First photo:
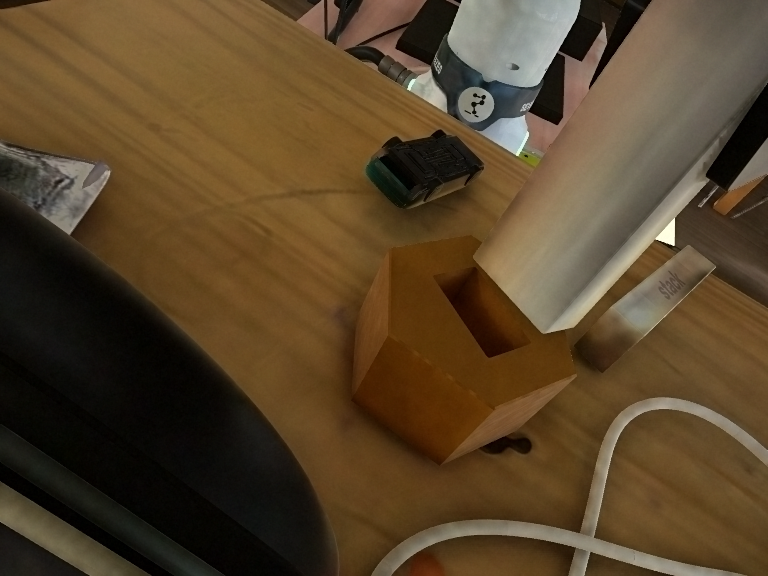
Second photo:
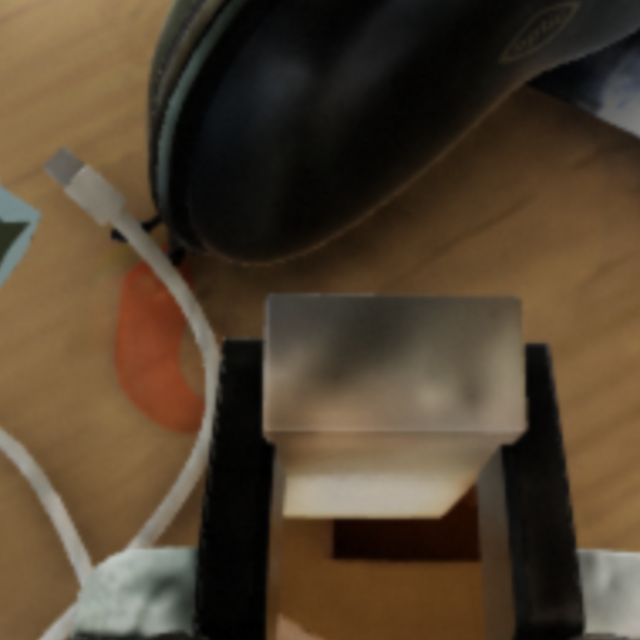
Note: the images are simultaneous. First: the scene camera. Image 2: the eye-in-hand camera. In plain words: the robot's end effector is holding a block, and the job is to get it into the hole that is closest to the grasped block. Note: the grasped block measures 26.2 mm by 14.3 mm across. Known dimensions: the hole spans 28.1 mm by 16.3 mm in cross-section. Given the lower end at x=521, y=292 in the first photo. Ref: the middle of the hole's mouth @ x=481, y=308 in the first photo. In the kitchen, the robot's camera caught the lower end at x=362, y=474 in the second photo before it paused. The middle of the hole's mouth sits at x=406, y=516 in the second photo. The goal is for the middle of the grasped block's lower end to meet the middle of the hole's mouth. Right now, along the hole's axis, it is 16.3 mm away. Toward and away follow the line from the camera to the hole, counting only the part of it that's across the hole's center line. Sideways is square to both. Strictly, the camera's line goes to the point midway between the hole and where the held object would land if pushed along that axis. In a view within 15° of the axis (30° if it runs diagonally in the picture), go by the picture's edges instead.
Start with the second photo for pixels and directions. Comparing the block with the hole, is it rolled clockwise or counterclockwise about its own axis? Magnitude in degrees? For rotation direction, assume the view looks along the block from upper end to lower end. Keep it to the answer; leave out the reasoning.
Counterclockwise, 2°

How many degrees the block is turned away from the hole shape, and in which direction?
2° counterclockwise

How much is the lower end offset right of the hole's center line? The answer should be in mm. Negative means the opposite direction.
-6.9

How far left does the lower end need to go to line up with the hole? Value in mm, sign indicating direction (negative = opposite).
-6.9

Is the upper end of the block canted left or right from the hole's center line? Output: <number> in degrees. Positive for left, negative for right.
-4

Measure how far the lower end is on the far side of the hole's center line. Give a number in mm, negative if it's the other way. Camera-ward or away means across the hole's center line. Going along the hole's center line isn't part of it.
2.5

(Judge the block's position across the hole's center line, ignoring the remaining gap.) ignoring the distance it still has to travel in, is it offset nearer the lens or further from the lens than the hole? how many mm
further from the lens, 2.5 mm

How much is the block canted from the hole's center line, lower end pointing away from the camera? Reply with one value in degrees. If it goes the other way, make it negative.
12

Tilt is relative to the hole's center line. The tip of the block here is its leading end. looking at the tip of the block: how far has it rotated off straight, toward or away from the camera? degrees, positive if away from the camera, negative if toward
+12°
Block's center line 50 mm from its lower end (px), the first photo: x=671, y=105
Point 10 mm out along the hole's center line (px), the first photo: x=498, y=285
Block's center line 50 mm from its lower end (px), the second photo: x=380, y=412
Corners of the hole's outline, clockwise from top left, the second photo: x=328, y=472, x=487, y=473, x=487, y=562, x=323, y=559
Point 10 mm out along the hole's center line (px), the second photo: x=406, y=497
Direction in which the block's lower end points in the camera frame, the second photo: [0.02, 0.34, 0.94]
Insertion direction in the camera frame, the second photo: [0.10, 0.52, 0.84]
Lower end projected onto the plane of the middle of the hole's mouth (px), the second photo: x=366, y=506
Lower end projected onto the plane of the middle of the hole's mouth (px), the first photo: x=490, y=331

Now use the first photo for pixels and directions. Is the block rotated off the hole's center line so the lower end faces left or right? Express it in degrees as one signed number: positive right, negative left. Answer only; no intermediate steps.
-1

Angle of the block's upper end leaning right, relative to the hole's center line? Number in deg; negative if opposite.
1
